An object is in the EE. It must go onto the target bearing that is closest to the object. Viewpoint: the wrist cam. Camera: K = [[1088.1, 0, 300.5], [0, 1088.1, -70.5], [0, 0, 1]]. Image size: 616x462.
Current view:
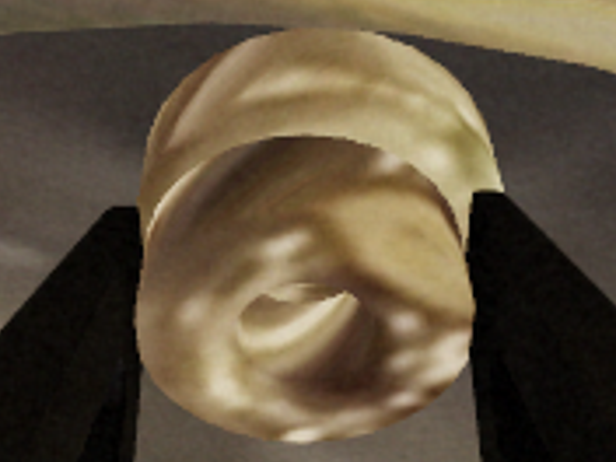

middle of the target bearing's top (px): [321, 235]
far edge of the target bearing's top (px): [326, 368]
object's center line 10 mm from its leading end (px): [305, 333]
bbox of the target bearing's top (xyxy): [134, 81, 506, 367]
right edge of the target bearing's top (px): [508, 227]
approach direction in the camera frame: [-0.02, -0.45, 0.89]
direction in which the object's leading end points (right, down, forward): [-0.01, -0.49, 0.87]

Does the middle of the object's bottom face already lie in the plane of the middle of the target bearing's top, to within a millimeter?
yes
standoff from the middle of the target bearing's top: 0.9 mm
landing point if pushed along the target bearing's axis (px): [303, 251]
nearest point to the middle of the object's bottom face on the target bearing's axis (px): [321, 241]

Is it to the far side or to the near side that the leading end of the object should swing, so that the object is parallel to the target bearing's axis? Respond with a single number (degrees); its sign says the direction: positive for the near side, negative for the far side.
-2

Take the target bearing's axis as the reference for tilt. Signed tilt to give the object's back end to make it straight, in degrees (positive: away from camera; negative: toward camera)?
-2°

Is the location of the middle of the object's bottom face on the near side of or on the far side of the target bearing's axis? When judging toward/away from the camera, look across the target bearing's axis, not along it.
far side

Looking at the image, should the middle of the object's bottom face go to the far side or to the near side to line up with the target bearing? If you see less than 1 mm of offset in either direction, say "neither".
near side

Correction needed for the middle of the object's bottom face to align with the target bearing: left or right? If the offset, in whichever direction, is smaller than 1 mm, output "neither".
right

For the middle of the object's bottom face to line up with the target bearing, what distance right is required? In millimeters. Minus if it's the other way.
2.0

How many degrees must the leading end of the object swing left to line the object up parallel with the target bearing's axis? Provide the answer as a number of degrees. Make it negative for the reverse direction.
1
